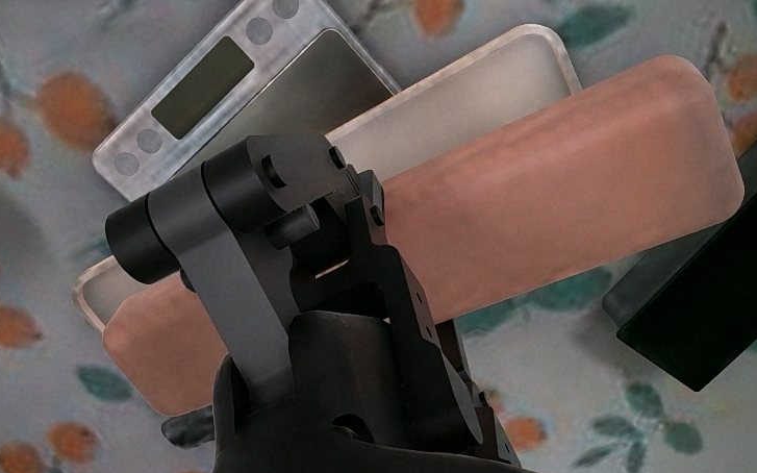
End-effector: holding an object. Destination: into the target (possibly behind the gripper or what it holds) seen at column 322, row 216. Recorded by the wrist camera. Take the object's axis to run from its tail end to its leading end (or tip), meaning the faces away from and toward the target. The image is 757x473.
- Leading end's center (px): [382, 254]
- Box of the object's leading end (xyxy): [110, 41, 736, 394]
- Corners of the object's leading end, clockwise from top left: [110, 305], [688, 41], [736, 188], [181, 394]
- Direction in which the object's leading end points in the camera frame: [0.15, -0.48, 0.86]
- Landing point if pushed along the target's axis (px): [374, 212]
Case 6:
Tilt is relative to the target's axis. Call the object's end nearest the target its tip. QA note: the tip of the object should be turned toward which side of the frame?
Left
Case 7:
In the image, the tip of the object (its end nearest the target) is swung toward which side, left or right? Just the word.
right
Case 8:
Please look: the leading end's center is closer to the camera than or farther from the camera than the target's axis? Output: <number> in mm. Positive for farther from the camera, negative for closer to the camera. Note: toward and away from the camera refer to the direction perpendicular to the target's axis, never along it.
-0.2
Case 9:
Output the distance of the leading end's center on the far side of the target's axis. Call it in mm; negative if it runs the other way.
-0.2
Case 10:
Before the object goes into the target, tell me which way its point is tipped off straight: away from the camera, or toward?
Toward
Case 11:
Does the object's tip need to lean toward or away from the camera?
It needs to lean away from the camera.
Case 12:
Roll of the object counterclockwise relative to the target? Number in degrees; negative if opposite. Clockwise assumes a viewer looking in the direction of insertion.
-0.3
